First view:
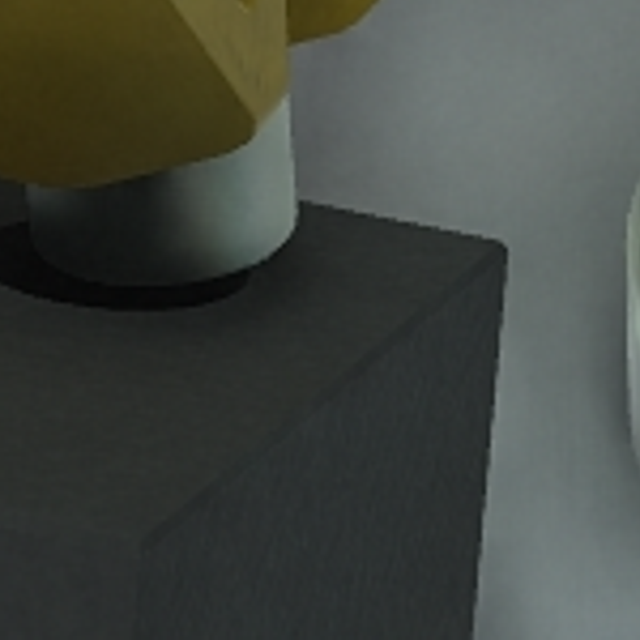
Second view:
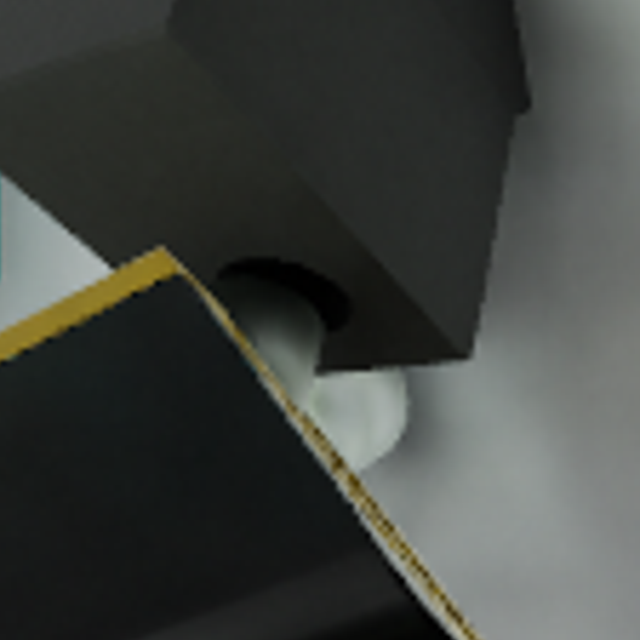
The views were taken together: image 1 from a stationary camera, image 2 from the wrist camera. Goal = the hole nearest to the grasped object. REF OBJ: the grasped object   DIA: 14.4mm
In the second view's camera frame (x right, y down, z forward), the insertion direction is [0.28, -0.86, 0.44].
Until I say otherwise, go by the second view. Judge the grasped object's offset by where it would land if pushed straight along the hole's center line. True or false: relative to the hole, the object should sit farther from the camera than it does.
False

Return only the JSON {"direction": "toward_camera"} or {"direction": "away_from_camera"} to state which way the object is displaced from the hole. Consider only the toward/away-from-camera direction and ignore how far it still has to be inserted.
{"direction": "away_from_camera"}

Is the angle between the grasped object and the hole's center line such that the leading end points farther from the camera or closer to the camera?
Farther

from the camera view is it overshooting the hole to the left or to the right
to the left

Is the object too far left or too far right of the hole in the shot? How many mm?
Left, 1.9 mm
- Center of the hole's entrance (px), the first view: [111, 262]
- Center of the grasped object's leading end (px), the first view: [164, 236]
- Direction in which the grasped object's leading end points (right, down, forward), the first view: [0.09, 0.94, 0.34]
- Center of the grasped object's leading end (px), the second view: [259, 318]
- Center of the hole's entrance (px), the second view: [283, 297]
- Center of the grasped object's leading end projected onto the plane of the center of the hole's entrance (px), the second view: [263, 302]
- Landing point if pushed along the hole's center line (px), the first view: [162, 271]
